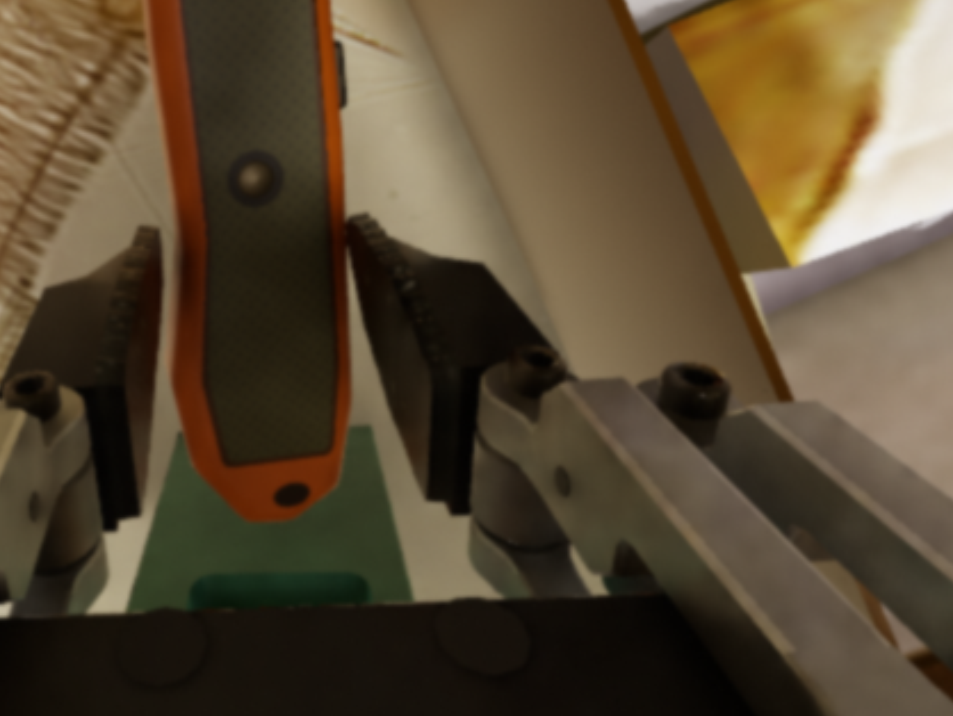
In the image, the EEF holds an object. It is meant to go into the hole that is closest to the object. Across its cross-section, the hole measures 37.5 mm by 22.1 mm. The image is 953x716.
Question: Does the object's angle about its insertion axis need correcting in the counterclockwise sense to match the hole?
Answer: No.
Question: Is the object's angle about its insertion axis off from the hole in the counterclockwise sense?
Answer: Yes.
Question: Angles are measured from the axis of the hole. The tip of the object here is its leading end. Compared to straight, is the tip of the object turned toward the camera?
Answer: No
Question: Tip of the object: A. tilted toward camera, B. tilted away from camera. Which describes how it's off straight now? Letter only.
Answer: B
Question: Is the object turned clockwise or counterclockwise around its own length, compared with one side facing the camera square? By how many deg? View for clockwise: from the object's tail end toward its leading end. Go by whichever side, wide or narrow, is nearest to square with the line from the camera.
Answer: 11° counterclockwise
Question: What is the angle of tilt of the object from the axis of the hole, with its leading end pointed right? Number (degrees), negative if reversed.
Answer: 0
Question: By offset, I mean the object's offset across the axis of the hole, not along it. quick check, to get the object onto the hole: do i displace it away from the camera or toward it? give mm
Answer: toward the camera, 5.8 mm
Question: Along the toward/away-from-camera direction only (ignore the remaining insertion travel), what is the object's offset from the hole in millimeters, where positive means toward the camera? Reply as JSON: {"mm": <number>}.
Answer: {"mm": -5.8}
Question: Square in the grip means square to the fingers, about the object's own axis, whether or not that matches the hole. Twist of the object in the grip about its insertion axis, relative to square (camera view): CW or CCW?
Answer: CCW
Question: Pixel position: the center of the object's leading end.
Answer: x=271, y=504
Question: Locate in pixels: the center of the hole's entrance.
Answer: x=278, y=608
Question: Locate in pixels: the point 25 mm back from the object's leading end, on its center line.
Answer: x=262, y=394
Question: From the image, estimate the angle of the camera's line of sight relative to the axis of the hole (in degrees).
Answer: 52
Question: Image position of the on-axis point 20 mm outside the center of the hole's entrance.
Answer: x=271, y=518
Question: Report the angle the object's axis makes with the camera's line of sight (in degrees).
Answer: 53
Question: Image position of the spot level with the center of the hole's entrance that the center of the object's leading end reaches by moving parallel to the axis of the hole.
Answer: x=278, y=589
